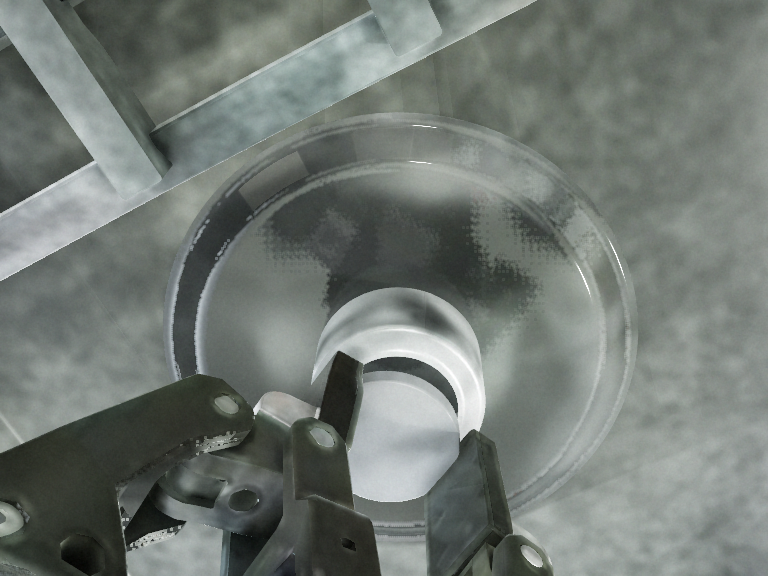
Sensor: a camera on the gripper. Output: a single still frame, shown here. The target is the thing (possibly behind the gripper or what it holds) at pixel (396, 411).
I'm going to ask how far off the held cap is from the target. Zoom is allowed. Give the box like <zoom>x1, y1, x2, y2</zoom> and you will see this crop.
<zoom>250, 296, 530, 576</zoom>
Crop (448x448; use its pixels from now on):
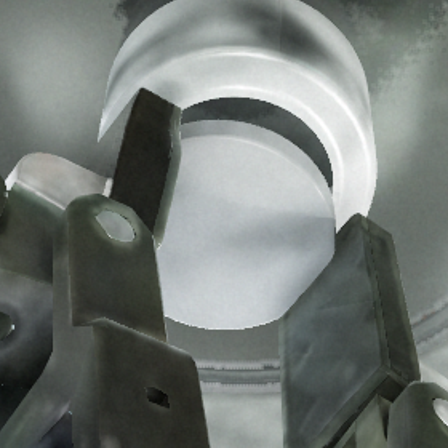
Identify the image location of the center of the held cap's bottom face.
(221,216)
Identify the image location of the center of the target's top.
(233,184)
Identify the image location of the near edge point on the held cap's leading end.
(226,117)
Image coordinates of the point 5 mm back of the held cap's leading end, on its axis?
(219,235)
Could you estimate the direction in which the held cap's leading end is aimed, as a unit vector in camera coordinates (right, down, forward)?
[0.06, -0.40, 0.92]
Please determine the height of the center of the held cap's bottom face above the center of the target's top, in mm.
5.3 mm
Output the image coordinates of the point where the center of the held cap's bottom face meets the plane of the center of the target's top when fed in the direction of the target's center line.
(222,197)
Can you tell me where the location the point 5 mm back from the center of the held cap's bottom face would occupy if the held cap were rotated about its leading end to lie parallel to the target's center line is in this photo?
(220,234)
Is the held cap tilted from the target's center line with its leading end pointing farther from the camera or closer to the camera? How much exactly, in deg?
closer, 1 degree
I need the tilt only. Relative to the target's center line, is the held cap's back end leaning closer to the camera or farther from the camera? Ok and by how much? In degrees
farther, 1 degree
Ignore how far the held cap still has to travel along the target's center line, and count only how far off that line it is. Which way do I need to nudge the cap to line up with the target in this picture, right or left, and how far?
Right, 1.6 mm
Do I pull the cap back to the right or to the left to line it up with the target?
right
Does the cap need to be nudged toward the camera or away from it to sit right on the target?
Toward it
